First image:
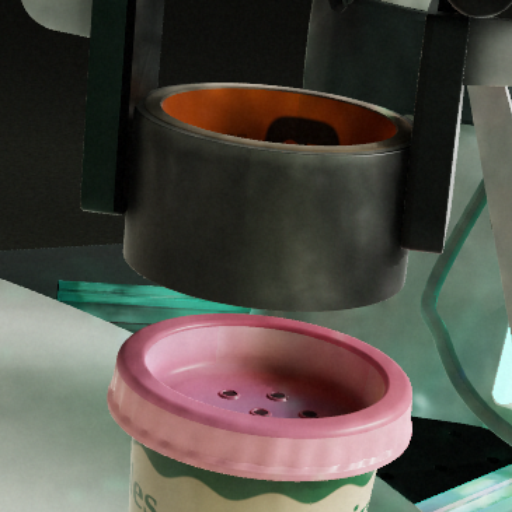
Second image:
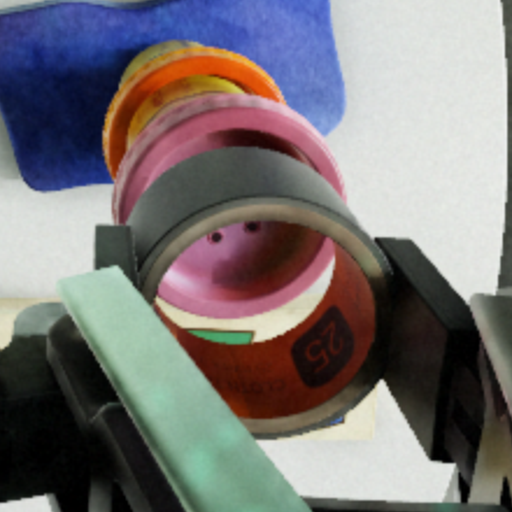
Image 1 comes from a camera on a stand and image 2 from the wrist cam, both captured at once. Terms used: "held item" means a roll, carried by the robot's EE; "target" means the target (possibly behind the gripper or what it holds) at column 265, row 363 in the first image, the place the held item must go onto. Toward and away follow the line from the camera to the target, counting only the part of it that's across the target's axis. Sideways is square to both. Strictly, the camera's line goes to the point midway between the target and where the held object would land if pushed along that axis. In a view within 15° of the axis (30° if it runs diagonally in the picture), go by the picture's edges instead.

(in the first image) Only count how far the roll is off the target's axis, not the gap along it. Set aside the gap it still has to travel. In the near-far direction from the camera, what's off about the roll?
It's too near the camera.

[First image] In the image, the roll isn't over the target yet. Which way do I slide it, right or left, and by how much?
Right, 2 mm
